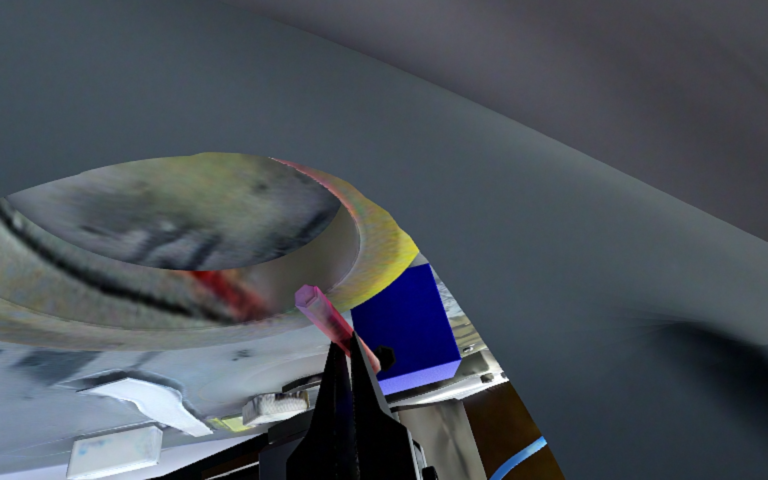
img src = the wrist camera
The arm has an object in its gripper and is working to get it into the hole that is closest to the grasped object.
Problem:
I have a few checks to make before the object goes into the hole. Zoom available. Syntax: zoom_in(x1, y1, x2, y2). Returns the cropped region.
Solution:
zoom_in(310, 330, 410, 430)
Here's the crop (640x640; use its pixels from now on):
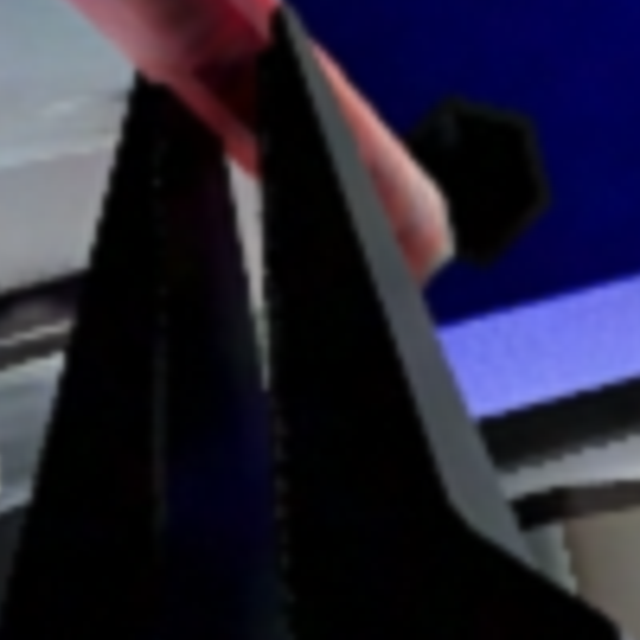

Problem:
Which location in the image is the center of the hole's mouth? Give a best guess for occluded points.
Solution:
[467, 179]

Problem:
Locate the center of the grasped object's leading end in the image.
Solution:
[404, 242]

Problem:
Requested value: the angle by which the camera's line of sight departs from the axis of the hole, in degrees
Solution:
13

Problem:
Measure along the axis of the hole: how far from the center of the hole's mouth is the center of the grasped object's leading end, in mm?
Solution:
Hard to tell when looking along the axis: probably 0 to 14 mm. A look from the side would help.

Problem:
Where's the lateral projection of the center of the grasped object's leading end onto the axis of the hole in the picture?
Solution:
[464, 173]

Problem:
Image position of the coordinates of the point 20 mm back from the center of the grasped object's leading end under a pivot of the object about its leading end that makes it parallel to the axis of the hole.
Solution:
[358, 173]

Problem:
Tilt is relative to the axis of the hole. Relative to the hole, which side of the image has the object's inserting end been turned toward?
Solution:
Right

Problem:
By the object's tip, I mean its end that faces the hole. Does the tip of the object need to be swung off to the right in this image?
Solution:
No.

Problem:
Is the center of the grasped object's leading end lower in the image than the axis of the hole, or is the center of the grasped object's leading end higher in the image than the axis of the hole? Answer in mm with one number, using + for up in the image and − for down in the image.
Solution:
-4.0

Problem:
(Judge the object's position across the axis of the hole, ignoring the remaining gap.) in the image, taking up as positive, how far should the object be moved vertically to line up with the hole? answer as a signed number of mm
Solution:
+4.0 mm

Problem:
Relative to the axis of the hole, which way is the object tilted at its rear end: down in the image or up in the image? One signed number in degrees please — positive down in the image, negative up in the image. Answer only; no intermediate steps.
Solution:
-6

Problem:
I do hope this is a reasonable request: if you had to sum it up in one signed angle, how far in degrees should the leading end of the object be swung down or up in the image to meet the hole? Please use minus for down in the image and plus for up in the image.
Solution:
+6°
